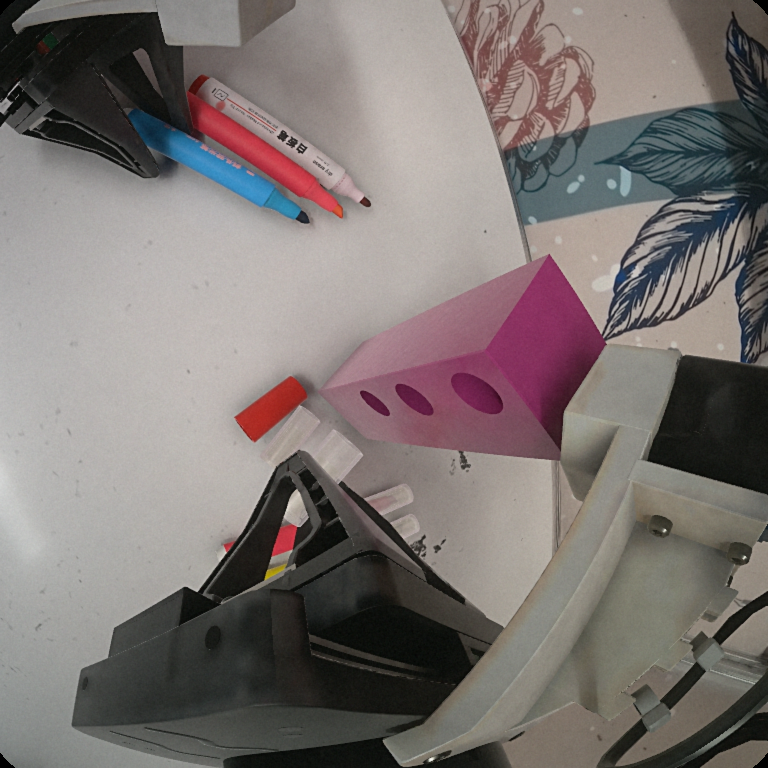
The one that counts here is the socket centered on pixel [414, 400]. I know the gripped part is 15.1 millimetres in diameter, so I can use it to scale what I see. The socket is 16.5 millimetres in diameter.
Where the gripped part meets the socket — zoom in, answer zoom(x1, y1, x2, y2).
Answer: zoom(210, 320, 480, 590)
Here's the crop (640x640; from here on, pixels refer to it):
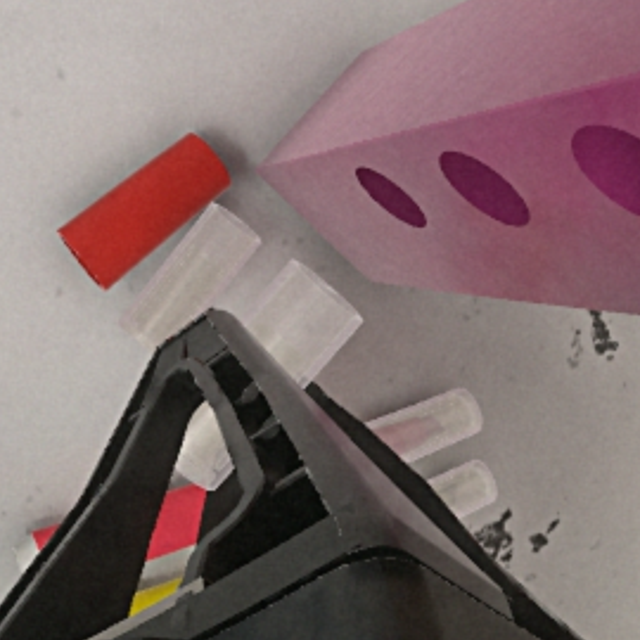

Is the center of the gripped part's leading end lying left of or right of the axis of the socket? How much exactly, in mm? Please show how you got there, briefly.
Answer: Leading end at (327, 290), socket at (483, 189)
Gap along the axis ≈ 23.3 mm
Pushed straight in, it lands at (415, 183)
Its miss has a component of 56.7 px left
Scale that way ≈ 6.37 px/mm
Offset = 56.7 / 6.37 = 8.9 mm
So: 8.9 mm left

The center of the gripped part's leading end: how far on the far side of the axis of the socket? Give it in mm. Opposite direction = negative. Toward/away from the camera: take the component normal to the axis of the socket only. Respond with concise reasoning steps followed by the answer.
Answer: Leading end at (327, 290), socket at (483, 189)
Gap along the axis ≈ 23.3 mm
Pushed straight in, it lands at (415, 183)
Its miss has a component of 38.0 px away from the camera
Scale that way ≈ 2.19 px/mm
Offset = 38.0 / 2.19 = 17.4 mm
So: 17.4

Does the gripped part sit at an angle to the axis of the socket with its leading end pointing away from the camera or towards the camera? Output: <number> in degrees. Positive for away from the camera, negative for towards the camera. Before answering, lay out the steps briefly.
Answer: If it were straight, the gripped part would be seen about 80° from end-on
It's seen about 84° from end-on
Its tail end leans 84 - 80 = 4° away from the camera, so its leading end points towards the camera
So: -4

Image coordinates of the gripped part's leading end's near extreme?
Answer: (329, 285)

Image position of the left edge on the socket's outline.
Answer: (440, 154)

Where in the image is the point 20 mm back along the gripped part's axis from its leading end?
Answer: (244, 384)

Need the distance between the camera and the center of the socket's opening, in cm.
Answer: 12.9 cm

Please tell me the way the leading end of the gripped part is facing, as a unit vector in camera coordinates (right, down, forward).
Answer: [0.64, -0.72, 0.28]
